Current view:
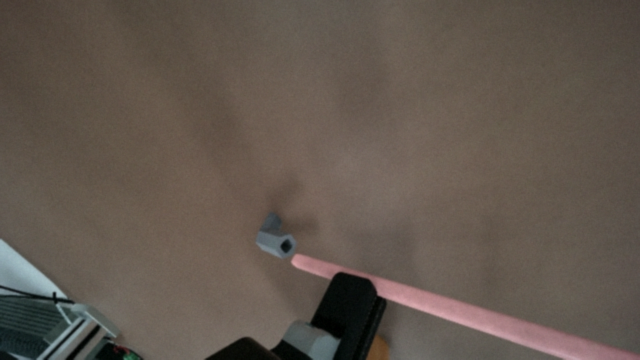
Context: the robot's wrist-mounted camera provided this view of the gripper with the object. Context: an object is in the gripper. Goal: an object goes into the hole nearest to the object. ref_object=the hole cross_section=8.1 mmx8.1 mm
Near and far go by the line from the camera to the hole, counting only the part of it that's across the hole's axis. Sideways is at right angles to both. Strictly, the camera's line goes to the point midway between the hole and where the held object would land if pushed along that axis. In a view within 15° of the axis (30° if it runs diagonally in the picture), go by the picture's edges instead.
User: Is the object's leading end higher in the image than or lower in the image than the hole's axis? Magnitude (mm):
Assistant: 6.1 mm lower
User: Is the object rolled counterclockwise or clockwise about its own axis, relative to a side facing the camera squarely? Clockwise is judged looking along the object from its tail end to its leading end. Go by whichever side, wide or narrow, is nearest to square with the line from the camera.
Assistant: Clockwise
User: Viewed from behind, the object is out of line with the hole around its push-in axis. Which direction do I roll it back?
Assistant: Clockwise
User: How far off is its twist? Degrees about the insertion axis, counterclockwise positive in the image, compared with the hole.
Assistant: +10
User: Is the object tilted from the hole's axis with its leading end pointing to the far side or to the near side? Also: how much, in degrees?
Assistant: 5° to the near side
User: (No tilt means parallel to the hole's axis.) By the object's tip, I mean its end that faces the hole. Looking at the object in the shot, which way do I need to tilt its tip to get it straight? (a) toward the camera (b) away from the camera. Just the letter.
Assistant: b
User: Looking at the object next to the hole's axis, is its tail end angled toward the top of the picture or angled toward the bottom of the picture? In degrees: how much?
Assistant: 3° up
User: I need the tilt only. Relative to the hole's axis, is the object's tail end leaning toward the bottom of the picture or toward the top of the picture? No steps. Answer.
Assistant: Up
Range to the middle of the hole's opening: 18.5 cm
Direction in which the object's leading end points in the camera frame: [-0.69, 0.03, 0.72]
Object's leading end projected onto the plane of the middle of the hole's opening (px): (280, 253)
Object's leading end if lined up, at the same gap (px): (301, 251)
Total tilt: 6°
